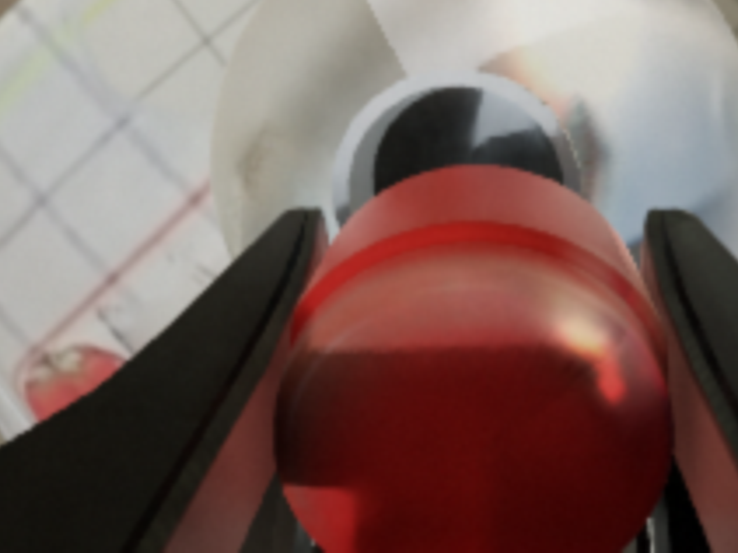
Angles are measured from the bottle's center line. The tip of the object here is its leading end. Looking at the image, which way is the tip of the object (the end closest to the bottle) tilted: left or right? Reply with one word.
left
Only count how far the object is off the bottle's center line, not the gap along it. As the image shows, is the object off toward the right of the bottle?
Yes
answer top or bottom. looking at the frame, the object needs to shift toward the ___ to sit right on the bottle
top
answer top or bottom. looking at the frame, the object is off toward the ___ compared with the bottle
bottom
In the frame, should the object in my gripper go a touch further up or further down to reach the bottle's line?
up
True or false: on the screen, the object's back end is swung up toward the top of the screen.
False
